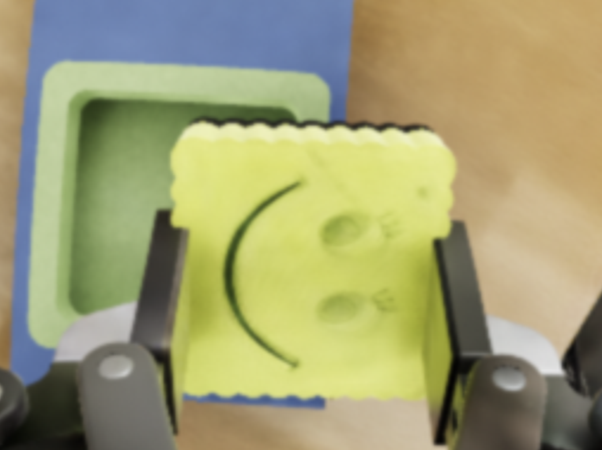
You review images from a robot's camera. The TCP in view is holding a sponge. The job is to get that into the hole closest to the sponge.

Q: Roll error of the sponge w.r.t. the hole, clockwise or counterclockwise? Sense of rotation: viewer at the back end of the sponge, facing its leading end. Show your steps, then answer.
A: Across its leading end, its midline runs from (184, 238) to (430, 245)
Matched to the hole, that would run from (184, 233) to (429, 249)
So it's rolled about 2° counterclockwise
=> Counterclockwise
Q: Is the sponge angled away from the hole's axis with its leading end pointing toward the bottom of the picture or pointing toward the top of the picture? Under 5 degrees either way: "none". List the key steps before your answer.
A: Leading end at (307, 241)
20 mm back along its center line: (309, 274)
If it were straight, that would be at (311, 243)
The difference has a component of 31.2 px toward the bottom of the picture
At about 5.47 px/mm, that's 31.2 / 5.47 = 5.7 mm
Its back end leans asin(5.7 / 20) = 17° that way, so its leading end points toward the top of the picture
=> Up
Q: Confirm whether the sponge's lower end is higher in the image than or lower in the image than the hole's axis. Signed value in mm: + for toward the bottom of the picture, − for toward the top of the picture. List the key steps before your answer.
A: Leading end at (307, 241), hole at (174, 210)
Gap along the axis ≈ 11.6 mm
Pushed straight in, it lands at (305, 240)
Its miss has a component of 30.5 px toward the bottom of the picture
Scale that way ≈ 4.6 px/mm
Offset = 30.5 / 4.6 = 6.6 mm
=> 6.6
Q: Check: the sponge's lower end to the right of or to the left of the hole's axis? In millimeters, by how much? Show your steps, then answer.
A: Leading end at (307, 241), hole at (174, 210)
Gap along the axis ≈ 11.6 mm
Pushed straight in, it lands at (305, 240)
Its miss has a component of 131.2 px right
Scale that way ≈ 4.6 px/mm
Offset = 131.2 / 4.6 = 28.5 mm
=> Right, 28.5 mm
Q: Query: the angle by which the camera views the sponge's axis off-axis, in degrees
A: 18 degrees
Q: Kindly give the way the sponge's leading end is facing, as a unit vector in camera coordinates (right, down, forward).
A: [-0.03, -0.37, 0.93]
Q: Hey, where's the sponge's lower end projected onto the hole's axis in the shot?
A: (168, 209)
